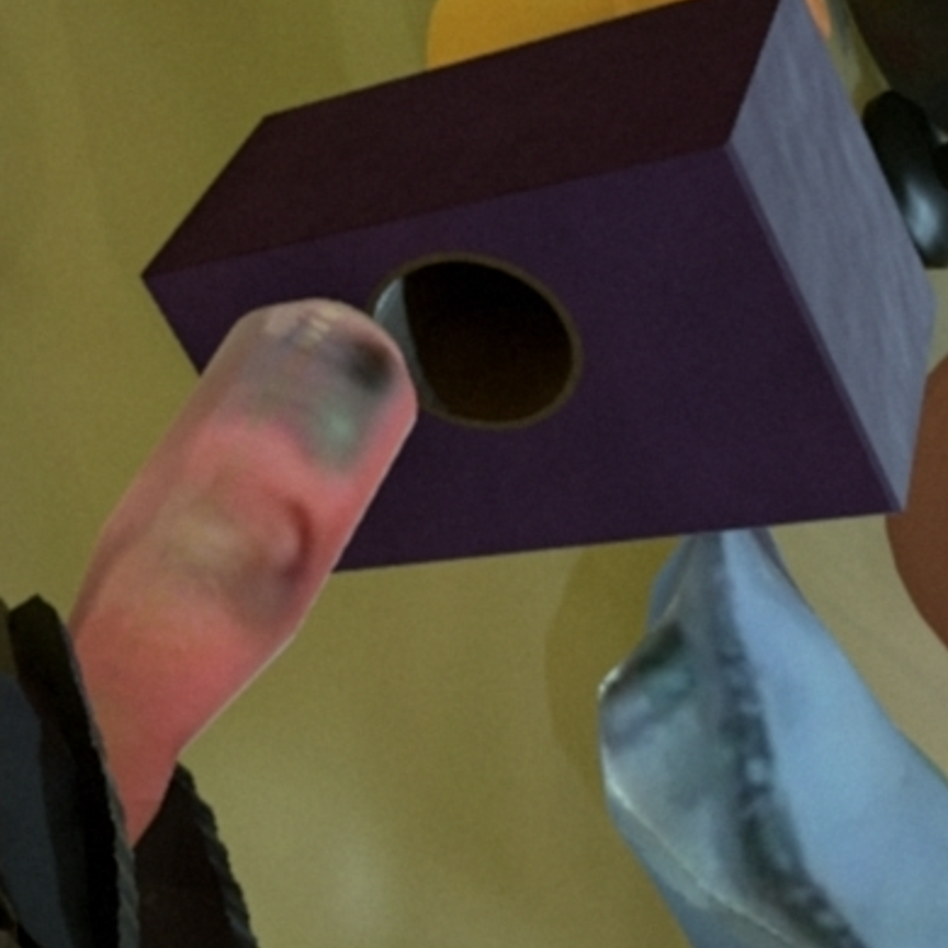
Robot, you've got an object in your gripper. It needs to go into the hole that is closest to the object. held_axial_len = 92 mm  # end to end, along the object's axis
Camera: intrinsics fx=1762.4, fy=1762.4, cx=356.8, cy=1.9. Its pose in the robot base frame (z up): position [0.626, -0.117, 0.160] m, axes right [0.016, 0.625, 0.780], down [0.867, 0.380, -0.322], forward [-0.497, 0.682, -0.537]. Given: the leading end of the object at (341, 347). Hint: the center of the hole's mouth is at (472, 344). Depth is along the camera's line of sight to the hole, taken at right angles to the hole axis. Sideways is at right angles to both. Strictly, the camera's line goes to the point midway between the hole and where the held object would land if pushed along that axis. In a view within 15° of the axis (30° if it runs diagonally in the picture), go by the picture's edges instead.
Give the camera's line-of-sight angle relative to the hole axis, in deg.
43°

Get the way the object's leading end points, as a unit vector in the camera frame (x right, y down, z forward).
[0.43, -0.57, 0.70]

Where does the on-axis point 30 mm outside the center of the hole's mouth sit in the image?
(385, 519)

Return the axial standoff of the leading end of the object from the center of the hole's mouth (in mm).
17.1 mm

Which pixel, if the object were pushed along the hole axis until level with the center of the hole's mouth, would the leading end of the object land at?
(394, 257)

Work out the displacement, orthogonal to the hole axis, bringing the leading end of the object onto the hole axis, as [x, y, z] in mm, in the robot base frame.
[8.5, 11.3, 3.0]

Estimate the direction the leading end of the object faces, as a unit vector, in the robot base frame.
[-0.83, 0.53, 0.14]

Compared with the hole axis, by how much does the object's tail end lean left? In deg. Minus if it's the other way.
1

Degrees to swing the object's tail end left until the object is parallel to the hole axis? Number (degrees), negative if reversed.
-1

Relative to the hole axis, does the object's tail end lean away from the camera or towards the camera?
away

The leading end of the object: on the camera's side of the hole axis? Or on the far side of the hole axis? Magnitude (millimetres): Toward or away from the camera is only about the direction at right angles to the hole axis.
camera's side, 5.9 mm

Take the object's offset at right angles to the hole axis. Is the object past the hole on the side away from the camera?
No
